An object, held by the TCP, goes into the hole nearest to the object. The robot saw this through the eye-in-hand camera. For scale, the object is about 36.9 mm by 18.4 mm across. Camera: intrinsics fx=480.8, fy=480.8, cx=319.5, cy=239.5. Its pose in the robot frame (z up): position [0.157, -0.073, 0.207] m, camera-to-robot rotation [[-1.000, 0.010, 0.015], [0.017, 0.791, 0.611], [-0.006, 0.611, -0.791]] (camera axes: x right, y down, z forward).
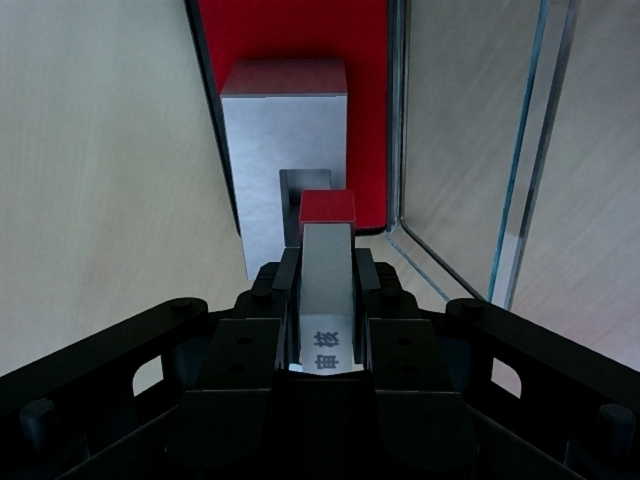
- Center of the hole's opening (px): (306, 210)
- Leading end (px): (327, 232)
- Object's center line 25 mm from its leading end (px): (327, 272)
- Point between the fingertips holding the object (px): (327, 284)
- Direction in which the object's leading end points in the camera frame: [0.02, -0.55, 0.83]
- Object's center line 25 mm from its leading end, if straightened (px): (328, 276)
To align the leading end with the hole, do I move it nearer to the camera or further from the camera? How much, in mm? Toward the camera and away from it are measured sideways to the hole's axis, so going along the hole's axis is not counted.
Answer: 0.2 mm nearer
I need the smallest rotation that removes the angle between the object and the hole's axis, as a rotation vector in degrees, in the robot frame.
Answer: [-4, -1, 0]
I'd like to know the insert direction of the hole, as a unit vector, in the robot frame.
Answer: [0.00, 0.00, -1.00]
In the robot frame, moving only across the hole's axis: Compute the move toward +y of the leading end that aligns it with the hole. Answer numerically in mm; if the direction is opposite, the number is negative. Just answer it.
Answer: -0.5
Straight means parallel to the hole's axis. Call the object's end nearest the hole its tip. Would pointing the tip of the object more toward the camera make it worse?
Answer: No
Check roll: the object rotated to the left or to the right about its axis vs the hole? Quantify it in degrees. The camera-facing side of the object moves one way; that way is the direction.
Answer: 0°
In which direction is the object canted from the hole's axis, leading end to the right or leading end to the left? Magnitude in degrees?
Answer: 1° right
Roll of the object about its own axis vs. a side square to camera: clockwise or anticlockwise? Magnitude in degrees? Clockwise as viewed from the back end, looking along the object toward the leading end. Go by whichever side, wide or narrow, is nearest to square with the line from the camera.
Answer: 1° anticlockwise
